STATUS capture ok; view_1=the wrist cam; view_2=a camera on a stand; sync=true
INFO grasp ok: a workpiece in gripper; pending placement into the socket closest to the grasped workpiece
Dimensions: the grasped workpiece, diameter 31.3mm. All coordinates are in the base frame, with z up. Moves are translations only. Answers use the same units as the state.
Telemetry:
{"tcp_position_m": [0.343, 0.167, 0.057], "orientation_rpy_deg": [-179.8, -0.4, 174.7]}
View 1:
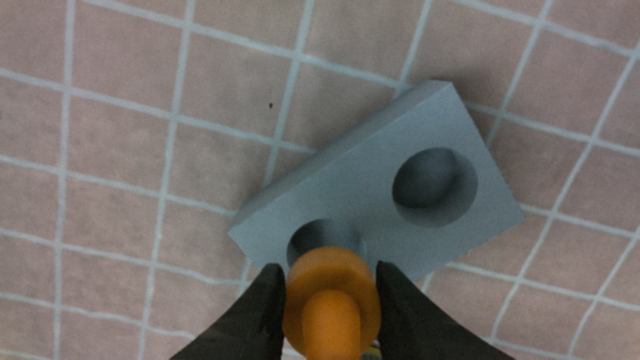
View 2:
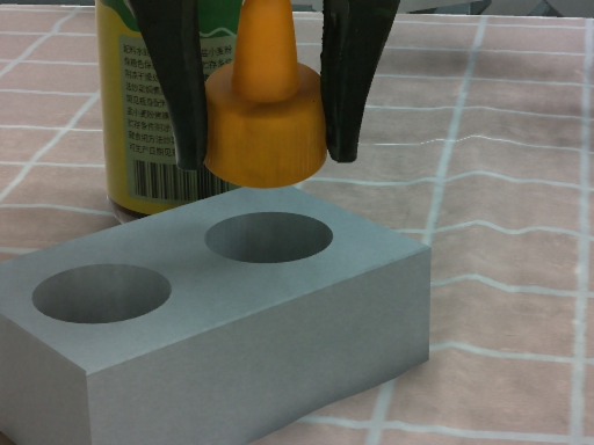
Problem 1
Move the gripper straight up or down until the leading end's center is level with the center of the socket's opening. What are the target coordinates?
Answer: [0.343, 0.167, 0.035]
